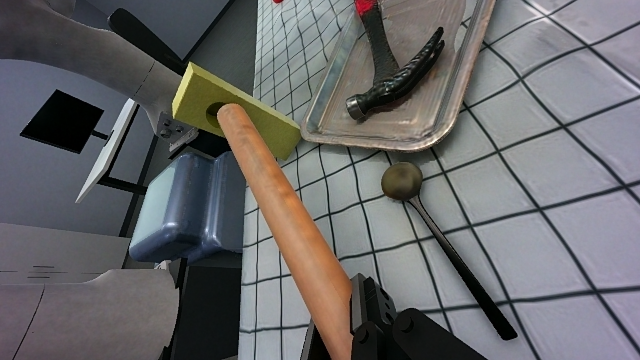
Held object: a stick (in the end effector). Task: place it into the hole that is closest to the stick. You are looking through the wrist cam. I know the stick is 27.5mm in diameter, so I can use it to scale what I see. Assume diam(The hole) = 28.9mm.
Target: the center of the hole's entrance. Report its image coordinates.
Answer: x=221, y=115

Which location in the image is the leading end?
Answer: x=231, y=115

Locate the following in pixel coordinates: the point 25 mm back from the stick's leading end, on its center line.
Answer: x=239, y=130

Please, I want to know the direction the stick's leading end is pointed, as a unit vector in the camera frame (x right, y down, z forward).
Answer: [-0.51, -0.69, 0.51]

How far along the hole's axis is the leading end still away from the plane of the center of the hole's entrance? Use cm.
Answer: Unclear from this far: probably 1.2 to 3.9 cm. A closer look would settle it.

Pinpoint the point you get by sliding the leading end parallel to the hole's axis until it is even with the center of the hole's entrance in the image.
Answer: x=228, y=108

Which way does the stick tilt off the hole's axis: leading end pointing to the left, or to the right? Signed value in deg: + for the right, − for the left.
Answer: -1

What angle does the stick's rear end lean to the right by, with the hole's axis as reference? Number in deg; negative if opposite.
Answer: 1

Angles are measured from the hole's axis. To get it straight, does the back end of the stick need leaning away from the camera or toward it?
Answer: Toward the camera

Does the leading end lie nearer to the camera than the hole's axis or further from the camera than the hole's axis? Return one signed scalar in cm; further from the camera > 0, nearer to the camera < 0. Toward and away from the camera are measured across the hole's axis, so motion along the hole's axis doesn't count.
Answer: -0.5

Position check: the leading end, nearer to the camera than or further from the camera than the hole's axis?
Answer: Nearer
